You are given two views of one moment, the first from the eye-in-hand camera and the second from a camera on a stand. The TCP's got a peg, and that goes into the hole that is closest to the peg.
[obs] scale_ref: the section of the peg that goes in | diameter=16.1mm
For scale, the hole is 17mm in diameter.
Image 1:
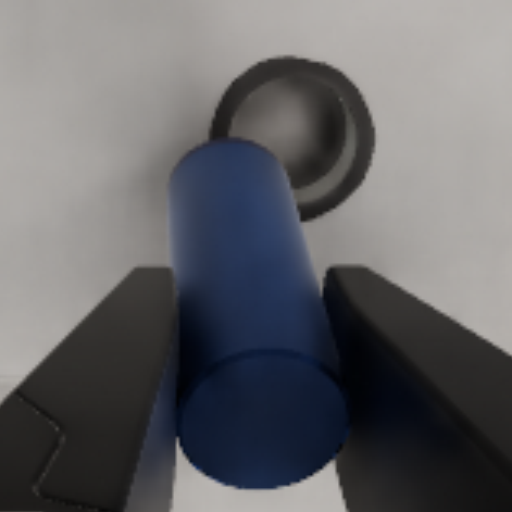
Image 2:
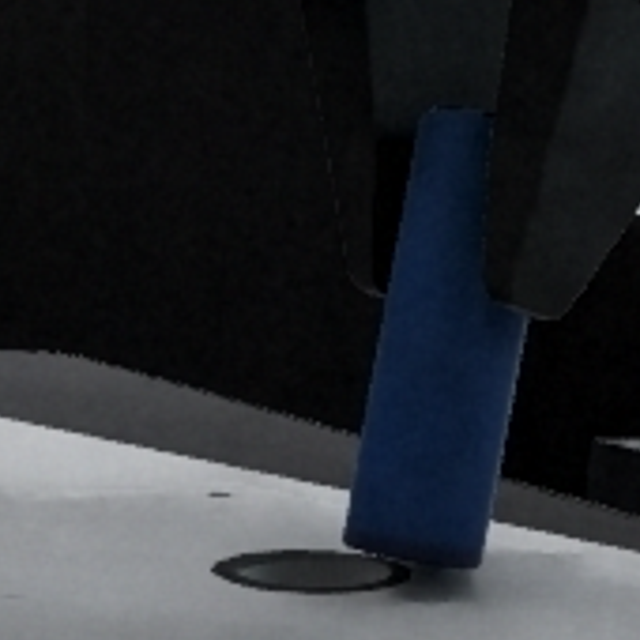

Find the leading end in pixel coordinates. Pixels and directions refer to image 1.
(228, 193)
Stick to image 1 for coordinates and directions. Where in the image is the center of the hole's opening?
(293, 141)
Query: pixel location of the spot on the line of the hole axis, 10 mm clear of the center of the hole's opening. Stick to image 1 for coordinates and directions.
(304, 156)
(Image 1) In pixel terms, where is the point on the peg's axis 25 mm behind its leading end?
(243, 287)
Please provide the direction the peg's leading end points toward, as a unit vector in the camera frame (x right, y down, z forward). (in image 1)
[0.01, -0.49, 0.87]
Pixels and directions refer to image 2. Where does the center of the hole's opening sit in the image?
(314, 569)
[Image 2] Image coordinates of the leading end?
(411, 557)
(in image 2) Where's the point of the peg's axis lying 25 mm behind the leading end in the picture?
(450, 346)
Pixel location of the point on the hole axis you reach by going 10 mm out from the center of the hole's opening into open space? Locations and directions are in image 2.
(317, 484)
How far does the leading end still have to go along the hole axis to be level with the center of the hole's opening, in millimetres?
2 mm
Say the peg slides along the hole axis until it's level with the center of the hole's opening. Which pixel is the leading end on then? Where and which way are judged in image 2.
(411, 575)
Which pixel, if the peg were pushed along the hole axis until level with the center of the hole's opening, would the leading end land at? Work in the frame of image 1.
(226, 189)
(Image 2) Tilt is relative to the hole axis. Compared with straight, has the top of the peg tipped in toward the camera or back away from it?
It has tipped 8 degrees back away from the camera.
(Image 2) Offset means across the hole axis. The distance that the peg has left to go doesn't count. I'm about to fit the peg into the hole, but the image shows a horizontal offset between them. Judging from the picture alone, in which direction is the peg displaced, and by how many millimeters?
Right, 11 mm.
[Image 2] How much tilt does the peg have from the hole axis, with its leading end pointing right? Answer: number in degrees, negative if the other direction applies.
-8
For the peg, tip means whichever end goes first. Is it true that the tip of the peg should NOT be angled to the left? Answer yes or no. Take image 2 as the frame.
yes
